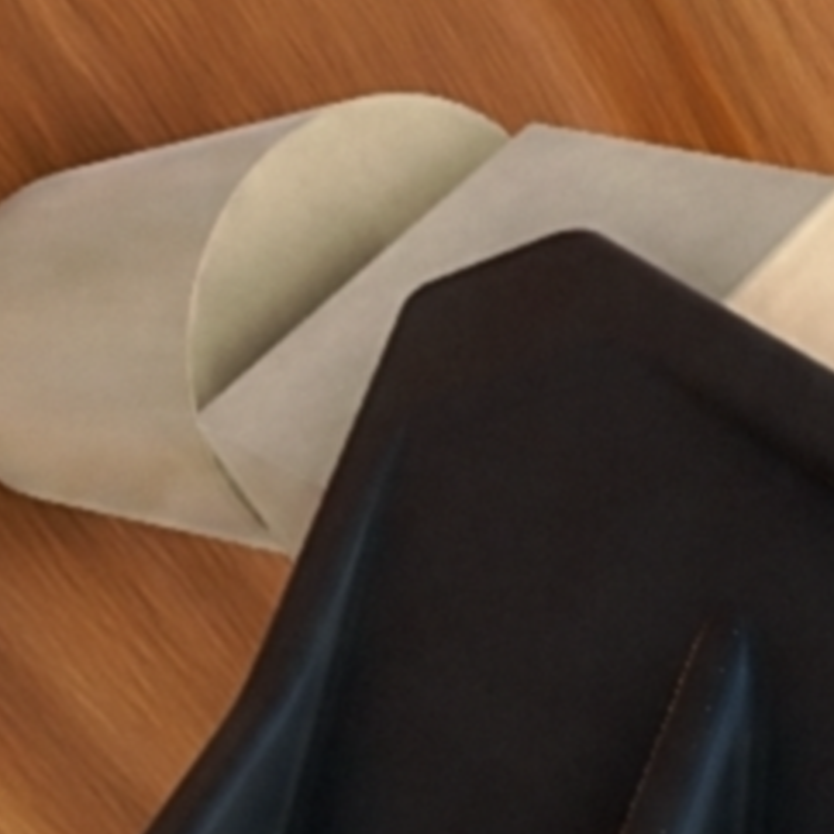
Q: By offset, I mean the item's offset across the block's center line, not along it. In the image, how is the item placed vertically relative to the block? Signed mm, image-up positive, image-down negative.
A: -5.6 mm
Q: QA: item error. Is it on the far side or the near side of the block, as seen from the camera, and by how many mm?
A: Far side, 2.4 mm
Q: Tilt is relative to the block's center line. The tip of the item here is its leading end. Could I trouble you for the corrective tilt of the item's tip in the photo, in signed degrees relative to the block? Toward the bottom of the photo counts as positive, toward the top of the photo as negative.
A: +5°
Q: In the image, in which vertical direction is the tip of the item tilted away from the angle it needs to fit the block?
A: Up
